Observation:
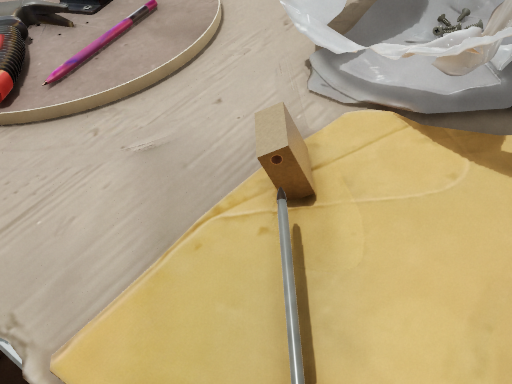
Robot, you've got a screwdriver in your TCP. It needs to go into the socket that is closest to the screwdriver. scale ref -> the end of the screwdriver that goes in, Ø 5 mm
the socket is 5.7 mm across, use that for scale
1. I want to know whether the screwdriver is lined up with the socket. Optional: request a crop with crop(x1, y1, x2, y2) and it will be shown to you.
crop(240, 120, 350, 230)
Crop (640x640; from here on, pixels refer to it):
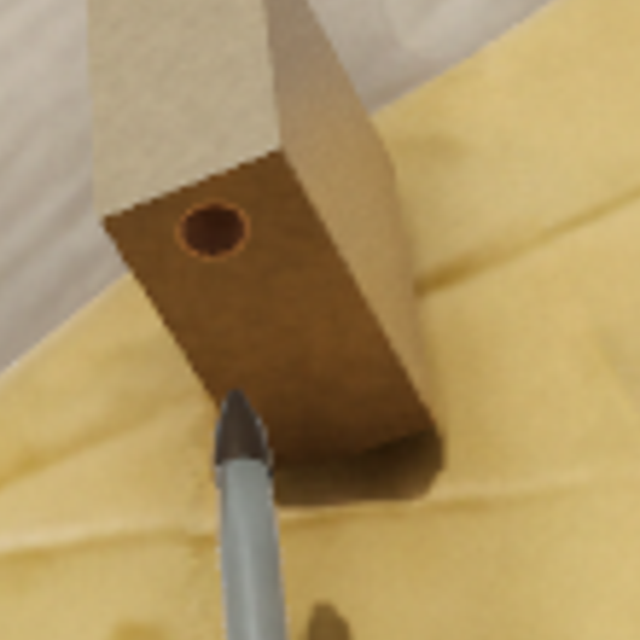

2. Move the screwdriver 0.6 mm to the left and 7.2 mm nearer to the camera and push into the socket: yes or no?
No. Swing the screwdriver's back end 3 degrees nearer to the camera, pivoting on its leading end. Then make that move, and guide it straight in.

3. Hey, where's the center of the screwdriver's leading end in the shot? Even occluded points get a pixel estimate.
(235,392)

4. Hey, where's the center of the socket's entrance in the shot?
(213,230)

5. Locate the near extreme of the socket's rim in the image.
(211,205)

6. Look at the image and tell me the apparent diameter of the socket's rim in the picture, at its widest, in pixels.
65 px

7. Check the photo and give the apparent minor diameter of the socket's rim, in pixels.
50 px

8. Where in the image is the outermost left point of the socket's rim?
(180,233)

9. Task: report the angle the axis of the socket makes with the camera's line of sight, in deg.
40 degrees

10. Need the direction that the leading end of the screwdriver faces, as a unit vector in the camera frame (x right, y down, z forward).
[-0.03, -0.72, 0.69]

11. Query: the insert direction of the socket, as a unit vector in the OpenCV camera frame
[-0.03, -0.69, 0.73]

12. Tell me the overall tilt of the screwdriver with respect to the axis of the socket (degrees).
3 degrees
